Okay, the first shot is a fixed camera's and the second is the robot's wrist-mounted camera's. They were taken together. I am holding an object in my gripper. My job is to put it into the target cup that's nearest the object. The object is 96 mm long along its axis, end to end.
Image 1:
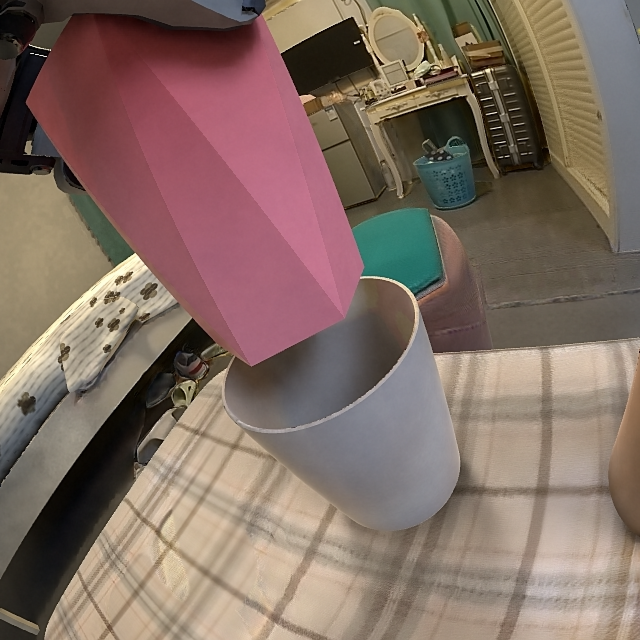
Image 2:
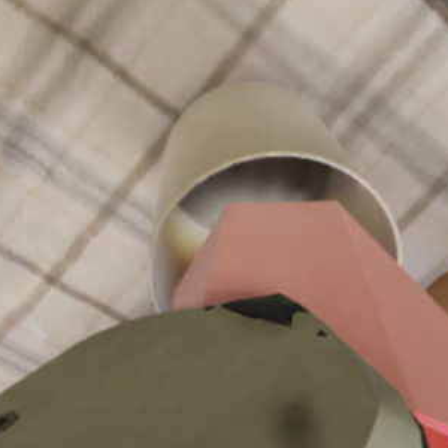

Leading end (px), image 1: (288, 306)
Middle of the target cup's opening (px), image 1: (311, 341)
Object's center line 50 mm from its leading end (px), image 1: (208, 167)
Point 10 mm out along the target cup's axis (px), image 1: (297, 318)
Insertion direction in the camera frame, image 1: [0.44, 0.75, 0.49]
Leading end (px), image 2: (279, 286)
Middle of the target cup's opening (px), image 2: (276, 273)
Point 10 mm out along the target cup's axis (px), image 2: (280, 291)
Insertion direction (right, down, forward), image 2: [-0.10, -0.45, 0.89]
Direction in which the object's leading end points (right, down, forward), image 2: [-0.12, -0.43, 0.90]
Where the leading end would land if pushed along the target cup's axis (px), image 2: (273, 262)
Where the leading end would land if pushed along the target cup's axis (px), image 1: (307, 336)

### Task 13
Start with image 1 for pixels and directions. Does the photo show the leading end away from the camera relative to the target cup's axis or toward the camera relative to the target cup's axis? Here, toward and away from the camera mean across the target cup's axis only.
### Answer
Away

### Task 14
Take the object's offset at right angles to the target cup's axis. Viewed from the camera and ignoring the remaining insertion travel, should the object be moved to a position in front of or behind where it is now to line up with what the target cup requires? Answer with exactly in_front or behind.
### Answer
in_front

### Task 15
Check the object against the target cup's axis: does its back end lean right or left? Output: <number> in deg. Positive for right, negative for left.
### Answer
1

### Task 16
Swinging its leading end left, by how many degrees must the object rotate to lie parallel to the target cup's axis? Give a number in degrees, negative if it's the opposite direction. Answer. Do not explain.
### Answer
-1

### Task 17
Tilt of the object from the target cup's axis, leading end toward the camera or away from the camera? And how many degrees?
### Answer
Toward, 2°

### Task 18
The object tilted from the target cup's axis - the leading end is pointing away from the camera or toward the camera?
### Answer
Toward

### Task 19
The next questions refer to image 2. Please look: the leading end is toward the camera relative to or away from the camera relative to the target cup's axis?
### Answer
Toward

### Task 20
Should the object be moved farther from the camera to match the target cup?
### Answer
Yes
